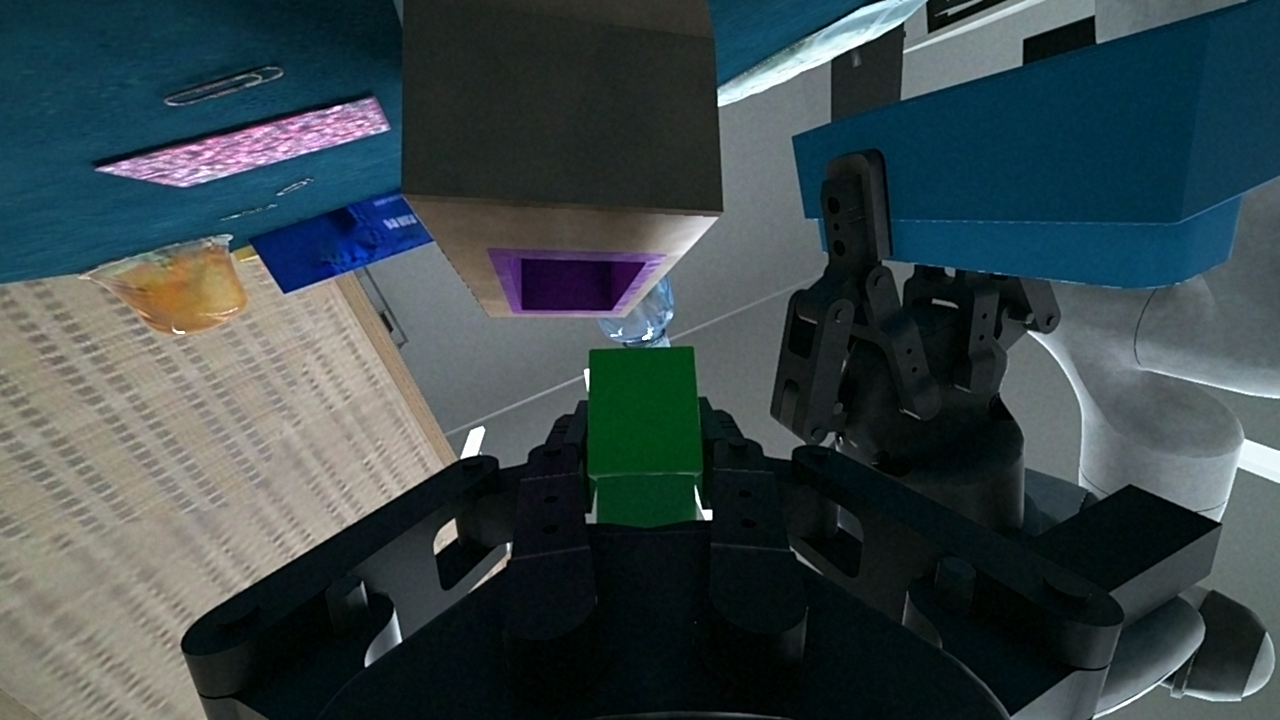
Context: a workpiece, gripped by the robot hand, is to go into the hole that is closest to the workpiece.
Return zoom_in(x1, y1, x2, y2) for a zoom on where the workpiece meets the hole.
zoom_in(400, 250, 850, 700)
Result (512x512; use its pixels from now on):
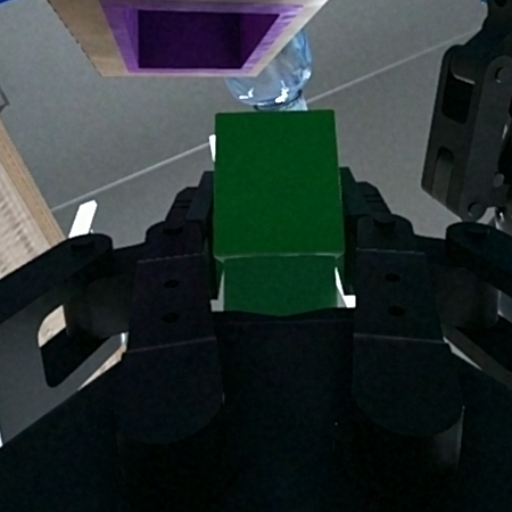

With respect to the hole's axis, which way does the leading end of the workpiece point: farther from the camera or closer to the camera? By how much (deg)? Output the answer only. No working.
Farther, 15°

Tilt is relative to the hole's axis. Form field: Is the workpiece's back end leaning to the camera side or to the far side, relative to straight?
The back end leans 15° to the camera side.

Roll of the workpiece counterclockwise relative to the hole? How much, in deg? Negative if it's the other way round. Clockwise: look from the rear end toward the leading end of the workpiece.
12

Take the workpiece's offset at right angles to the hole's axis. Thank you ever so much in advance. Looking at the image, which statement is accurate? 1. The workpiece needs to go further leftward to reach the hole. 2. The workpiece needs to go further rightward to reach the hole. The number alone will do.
1

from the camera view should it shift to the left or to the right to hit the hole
to the left

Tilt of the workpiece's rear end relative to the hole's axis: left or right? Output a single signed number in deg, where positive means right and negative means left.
-1

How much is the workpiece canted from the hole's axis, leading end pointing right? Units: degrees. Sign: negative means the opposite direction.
1

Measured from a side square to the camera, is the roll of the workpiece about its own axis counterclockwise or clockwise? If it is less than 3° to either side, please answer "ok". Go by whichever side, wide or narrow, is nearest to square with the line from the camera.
ok

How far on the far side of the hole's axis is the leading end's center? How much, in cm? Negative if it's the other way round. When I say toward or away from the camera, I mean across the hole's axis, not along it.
1.20

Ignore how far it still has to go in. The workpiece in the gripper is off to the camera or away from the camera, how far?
Away from the camera, 12.0 mm.
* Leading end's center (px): (275, 145)
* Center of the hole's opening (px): (195, 46)
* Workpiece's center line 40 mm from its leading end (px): (279, 279)
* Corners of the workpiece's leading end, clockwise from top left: (214, 112), (335, 108), (317, 168), (234, 171)
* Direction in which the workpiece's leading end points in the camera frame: [-0.03, -0.94, 0.33]
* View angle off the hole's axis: 76°
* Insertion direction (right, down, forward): [-0.03, -1.00, 0.08]
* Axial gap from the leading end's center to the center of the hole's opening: 2.90 cm
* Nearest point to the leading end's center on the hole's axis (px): (197, 146)
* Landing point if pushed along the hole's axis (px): (272, 54)
